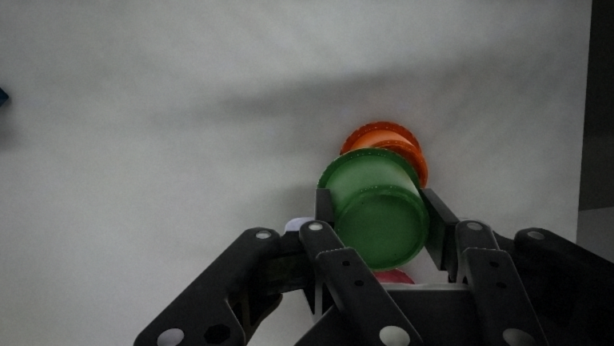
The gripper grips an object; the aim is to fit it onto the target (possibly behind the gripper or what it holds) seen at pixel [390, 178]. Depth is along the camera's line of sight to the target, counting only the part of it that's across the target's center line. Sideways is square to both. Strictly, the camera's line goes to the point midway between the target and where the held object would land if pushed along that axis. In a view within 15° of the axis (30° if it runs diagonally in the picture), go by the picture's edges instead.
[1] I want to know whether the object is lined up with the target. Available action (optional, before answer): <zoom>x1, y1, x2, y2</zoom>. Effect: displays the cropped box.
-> <zoom>260, 110, 460, 310</zoom>
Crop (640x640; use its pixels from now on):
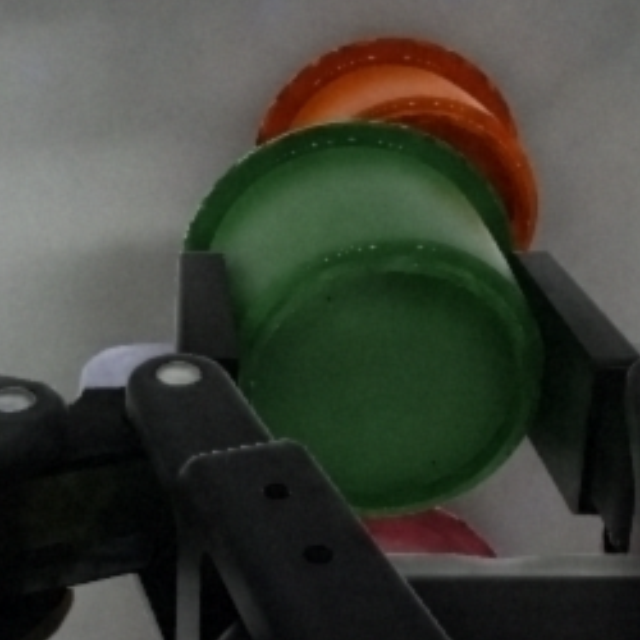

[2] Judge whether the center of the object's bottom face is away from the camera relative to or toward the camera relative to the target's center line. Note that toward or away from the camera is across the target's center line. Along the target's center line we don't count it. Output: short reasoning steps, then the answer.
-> Leading end at (345, 276), target at (418, 220)
Gap along the axis ≈ 4.6 mm
Pushed straight on, it lands at (341, 267)
Its miss has a component of 8.0 px away from the camera
Scale that way ≈ 5.61 px/mm
Offset = 8.0 / 5.61 = 1.4 mm
=> away

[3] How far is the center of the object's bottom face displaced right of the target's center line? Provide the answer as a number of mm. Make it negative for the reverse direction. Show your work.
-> Leading end at (345, 276), target at (418, 220)
Gap along the axis ≈ 4.6 mm
Pushed straight on, it lands at (341, 267)
Its miss has a component of 89.5 px left
Scale that way ≈ 6.07 px/mm
Offset = 89.5 / 6.07 = 14.7 mm
=> -14.7

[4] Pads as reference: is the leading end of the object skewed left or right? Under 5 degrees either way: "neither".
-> neither

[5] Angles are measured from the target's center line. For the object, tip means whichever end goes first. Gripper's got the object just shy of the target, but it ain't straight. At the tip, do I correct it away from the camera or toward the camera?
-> Away

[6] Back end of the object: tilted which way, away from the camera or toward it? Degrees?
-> Away from the camera, 4°

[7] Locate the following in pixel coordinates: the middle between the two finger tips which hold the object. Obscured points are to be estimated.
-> (356, 304)

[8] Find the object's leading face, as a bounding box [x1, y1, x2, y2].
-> [178, 117, 513, 419]

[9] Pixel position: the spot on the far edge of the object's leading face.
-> (412, 403)

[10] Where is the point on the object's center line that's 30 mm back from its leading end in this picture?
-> (377, 369)

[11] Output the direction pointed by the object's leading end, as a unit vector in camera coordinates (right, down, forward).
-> [0.01, -0.37, 0.93]

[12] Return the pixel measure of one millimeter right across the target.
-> 6.2

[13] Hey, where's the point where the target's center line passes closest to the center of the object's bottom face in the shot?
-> (423, 229)

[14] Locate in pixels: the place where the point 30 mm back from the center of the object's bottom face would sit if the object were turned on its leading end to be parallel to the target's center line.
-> (374, 354)
